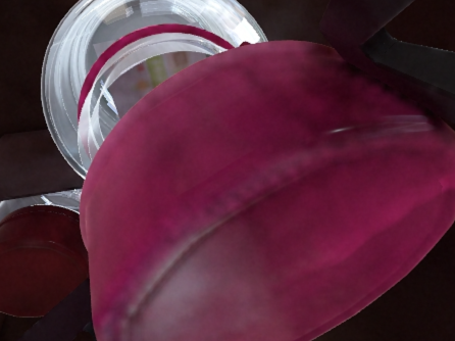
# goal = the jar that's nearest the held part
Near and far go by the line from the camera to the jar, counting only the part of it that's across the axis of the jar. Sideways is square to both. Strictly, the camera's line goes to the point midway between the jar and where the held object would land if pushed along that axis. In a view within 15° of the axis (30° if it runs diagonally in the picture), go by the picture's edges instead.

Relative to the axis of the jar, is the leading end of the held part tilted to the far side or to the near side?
Near side
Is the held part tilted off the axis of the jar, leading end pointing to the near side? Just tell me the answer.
Yes
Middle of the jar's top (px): (186, 147)
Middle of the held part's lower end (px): (249, 199)
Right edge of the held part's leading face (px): (381, 130)
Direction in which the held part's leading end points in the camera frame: [-0.36, -0.62, 0.70]
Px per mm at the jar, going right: 2.0
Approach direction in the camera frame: [-0.25, -0.45, 0.86]
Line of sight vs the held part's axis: 53°
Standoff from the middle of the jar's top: 52.1 mm
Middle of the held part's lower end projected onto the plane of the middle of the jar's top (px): (216, 144)
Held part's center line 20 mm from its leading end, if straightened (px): (270, 234)
